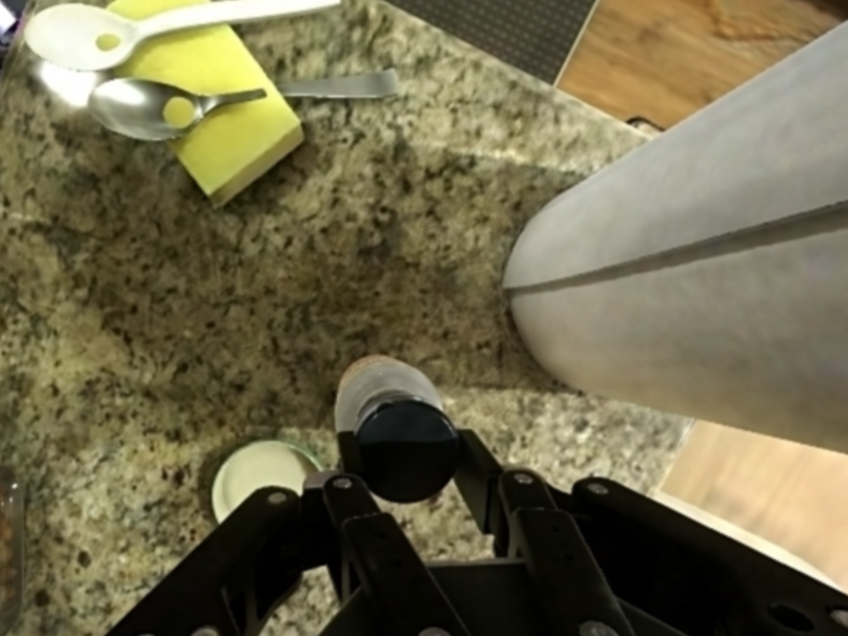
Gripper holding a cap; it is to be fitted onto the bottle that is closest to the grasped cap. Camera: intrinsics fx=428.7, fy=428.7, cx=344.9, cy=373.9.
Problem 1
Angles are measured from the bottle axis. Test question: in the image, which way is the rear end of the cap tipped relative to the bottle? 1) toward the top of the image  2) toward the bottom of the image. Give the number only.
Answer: 2
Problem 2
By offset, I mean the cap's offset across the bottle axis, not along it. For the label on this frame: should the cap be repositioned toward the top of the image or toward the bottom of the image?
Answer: Top
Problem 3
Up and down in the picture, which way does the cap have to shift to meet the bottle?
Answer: Up
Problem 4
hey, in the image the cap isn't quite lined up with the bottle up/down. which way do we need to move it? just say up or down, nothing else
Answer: up
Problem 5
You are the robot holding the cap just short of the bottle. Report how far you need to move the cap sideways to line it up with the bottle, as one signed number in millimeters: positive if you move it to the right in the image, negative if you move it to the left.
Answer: -2.2 mm
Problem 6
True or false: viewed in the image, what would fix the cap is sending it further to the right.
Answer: False
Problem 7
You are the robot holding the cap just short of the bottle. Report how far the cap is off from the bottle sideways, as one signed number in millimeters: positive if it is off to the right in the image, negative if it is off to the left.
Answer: +2.2 mm
